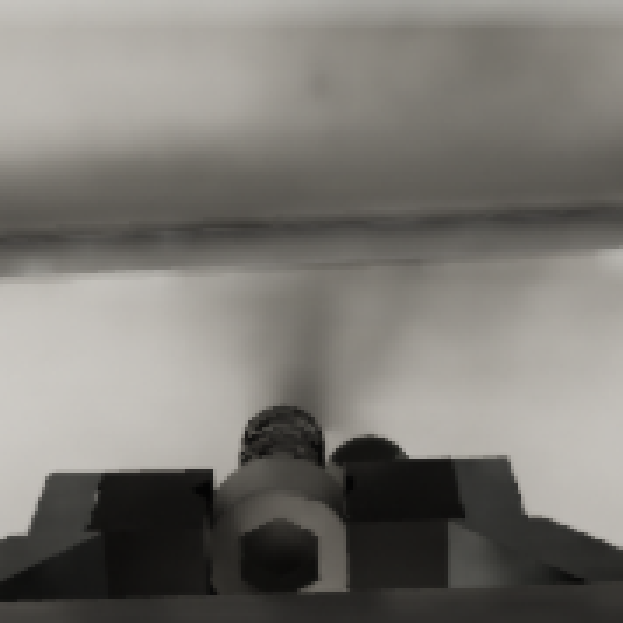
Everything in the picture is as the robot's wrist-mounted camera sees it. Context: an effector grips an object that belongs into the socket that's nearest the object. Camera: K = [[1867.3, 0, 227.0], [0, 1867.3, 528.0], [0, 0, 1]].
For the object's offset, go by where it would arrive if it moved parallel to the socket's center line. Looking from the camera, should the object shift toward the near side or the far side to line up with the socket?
Far side
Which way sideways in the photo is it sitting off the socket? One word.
left
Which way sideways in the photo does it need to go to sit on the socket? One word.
right
